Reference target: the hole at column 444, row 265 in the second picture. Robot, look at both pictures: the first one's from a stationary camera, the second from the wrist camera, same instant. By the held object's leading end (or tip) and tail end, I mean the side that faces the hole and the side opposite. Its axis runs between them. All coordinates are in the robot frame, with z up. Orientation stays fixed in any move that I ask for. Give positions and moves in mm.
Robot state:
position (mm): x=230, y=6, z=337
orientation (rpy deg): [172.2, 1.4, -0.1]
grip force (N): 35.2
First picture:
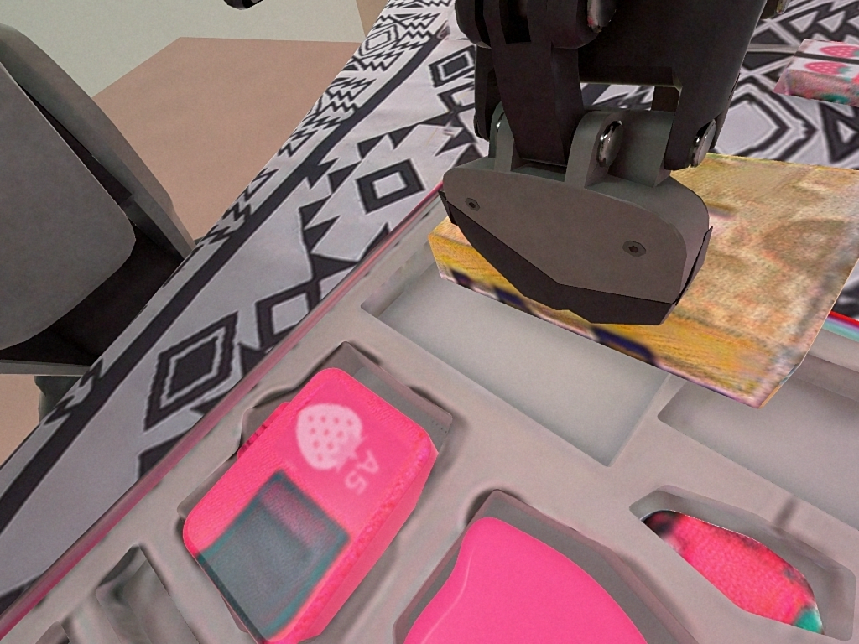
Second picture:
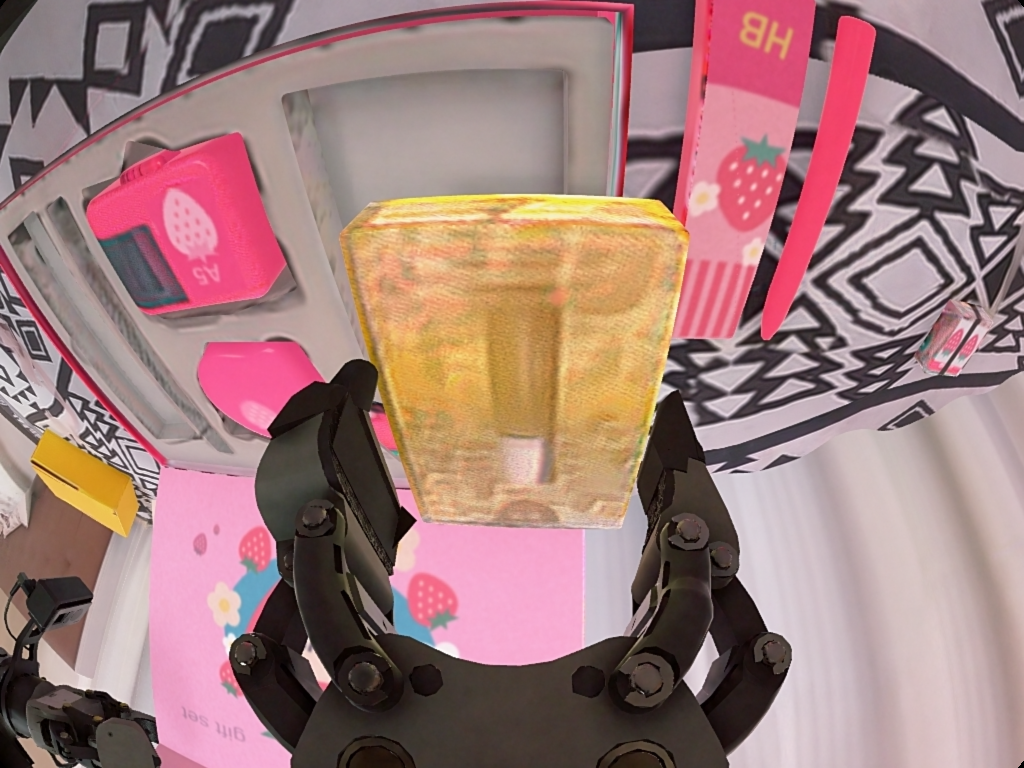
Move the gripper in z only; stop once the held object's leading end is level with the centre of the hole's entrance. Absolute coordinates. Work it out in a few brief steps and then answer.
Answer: Now at x=230, y=6, z=337
Move by x=0, y=0, z=-25
x: 230 + 0 = 230
y: 6 + 0 = 6
z: 337 - 25 = 312
Final answer: x=230, y=6, z=312
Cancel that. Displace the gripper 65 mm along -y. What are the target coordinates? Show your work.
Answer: Now at x=230, y=6, z=337
Move by x=0, y=-65, z=0
x: 230 + 0 = 230
y: 6 - 65 = -59
z: 337 + 0 = 337
Final answer: x=230, y=-59, z=337
